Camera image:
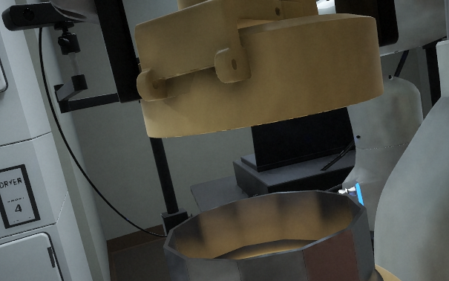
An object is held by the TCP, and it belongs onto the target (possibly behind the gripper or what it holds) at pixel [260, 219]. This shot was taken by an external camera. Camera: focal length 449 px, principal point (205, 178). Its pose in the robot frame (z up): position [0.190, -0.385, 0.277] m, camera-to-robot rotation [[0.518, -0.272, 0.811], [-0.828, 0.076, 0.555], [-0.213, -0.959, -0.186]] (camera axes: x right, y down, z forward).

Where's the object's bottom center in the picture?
(261, 113)
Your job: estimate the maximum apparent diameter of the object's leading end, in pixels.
239 px
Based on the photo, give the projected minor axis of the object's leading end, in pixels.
18 px
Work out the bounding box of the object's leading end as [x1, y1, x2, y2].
[148, 92, 383, 138]
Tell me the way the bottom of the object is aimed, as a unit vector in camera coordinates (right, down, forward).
[0.19, 0.96, 0.19]
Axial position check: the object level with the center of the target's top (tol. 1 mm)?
No
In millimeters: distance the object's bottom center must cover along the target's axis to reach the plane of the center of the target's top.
32.4 mm
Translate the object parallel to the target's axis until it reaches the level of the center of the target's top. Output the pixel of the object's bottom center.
(280, 216)
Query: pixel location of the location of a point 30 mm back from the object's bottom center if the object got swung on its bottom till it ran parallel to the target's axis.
(241, 10)
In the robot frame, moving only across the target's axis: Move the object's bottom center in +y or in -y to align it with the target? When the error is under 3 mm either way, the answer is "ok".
+y
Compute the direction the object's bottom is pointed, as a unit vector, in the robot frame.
[-0.02, 0.02, -1.00]
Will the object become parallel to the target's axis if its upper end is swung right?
No
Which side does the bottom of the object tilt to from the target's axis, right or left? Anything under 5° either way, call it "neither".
neither
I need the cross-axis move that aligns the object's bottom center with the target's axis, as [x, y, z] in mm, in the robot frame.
[-3.1, 5.8, 0.0]
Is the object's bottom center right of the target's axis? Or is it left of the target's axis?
Right
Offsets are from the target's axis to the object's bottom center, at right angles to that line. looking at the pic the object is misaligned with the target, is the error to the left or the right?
to the right
